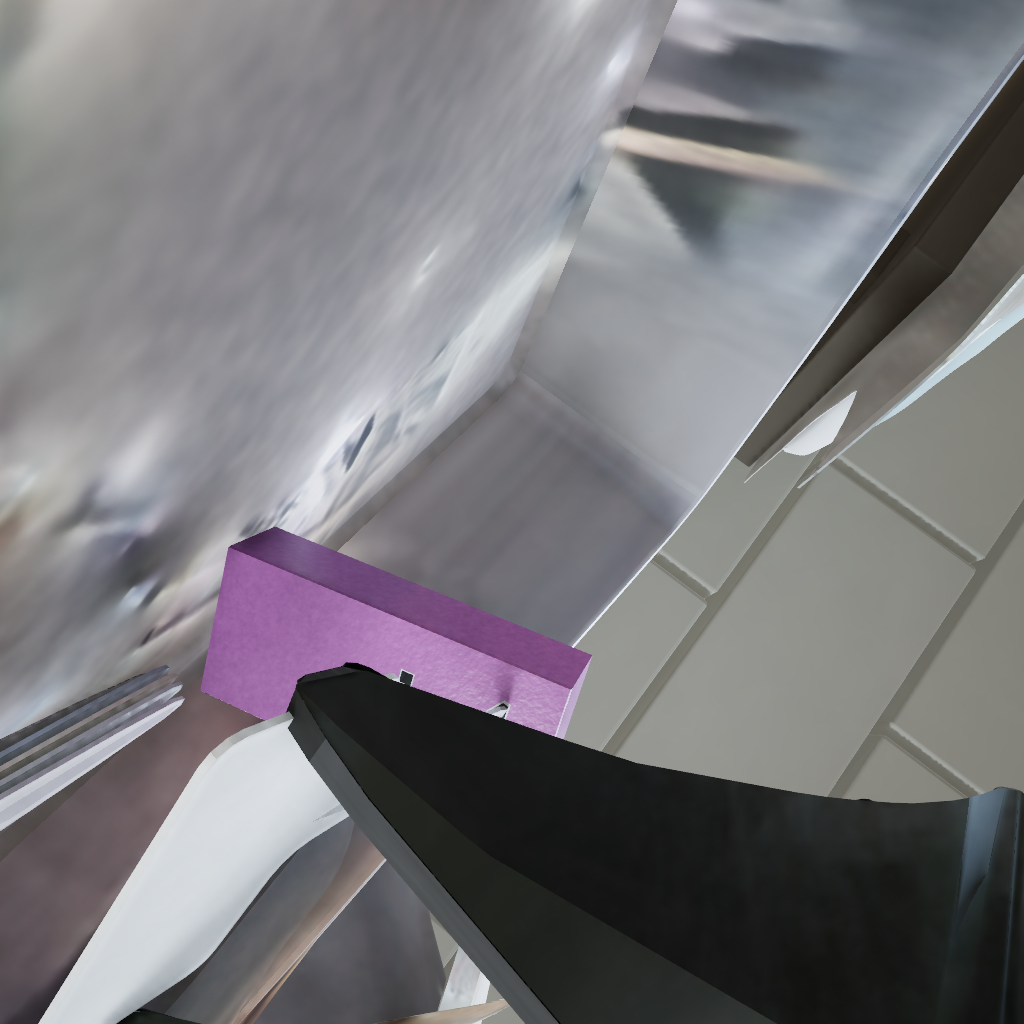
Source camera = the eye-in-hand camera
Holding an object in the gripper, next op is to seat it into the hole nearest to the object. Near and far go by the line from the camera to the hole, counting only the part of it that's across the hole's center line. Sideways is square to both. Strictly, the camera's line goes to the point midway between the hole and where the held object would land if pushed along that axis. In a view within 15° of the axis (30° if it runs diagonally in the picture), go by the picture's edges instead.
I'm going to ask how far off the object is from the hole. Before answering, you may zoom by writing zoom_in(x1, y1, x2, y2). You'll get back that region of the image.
zoom_in(440, 670, 540, 770)
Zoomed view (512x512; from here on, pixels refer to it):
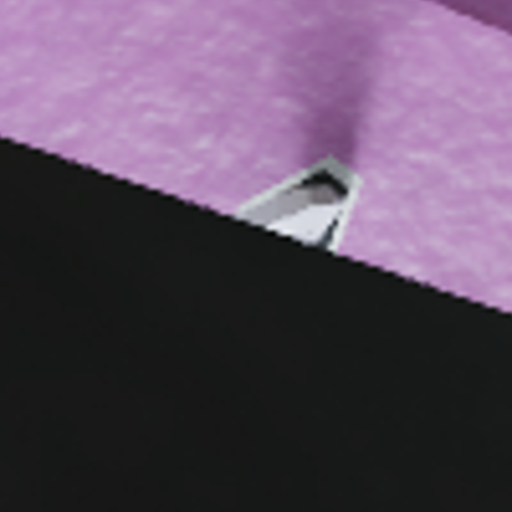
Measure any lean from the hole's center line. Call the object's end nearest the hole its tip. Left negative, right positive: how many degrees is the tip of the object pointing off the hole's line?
12°
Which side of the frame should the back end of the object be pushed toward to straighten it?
Right
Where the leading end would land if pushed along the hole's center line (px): [327, 207]
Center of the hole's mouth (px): [283, 239]
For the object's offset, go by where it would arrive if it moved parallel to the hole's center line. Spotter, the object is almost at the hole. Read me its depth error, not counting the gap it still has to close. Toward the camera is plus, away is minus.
+2.5 mm
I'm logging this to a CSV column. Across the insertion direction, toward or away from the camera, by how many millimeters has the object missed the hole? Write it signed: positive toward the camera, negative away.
2.5
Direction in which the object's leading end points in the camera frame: [0.45, -0.06, 0.89]
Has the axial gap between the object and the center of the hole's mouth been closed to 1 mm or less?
Yes
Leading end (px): [324, 211]
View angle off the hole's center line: 32°
